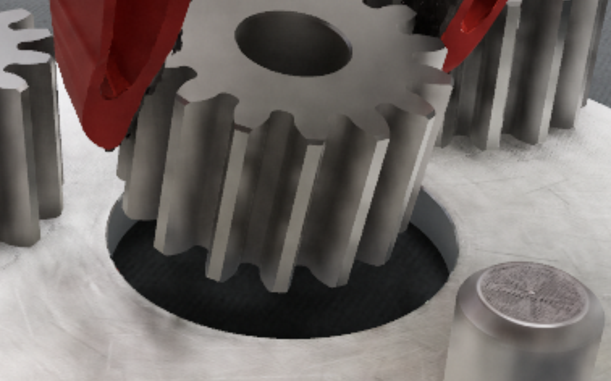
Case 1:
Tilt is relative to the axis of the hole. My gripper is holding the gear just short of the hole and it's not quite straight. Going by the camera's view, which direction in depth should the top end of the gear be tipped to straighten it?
Away from the camera
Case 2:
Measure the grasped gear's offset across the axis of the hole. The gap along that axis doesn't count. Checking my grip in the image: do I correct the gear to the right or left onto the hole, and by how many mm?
Right, 2.9 mm
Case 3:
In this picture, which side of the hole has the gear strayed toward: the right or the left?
It has strayed toward the left.
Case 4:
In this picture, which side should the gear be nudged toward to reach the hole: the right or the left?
It should be nudged toward the right.
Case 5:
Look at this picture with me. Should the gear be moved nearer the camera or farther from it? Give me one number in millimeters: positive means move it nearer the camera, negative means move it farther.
+1.5 mm
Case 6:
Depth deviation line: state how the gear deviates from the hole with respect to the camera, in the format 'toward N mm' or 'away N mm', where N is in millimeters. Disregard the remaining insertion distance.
away 1.5 mm
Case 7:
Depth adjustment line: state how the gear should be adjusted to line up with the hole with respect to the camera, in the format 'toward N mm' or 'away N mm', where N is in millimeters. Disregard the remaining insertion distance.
toward 1.5 mm
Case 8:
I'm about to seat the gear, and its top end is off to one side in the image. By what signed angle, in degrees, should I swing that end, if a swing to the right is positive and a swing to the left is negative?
-8°
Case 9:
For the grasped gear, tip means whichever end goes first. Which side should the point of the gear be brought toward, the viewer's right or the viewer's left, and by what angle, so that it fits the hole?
The viewer's right, 8°
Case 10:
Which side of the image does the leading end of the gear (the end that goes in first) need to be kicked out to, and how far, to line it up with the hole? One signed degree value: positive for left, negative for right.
-8°
